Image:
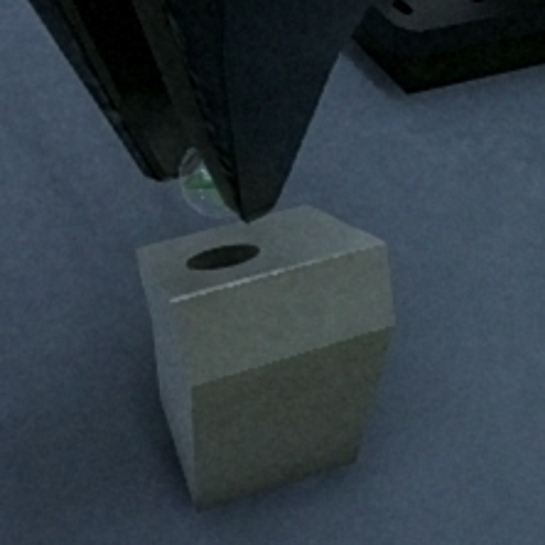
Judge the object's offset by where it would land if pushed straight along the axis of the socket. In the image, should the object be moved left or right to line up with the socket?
Left
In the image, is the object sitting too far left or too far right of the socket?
Right
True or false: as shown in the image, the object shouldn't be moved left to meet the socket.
False
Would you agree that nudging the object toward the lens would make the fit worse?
Yes
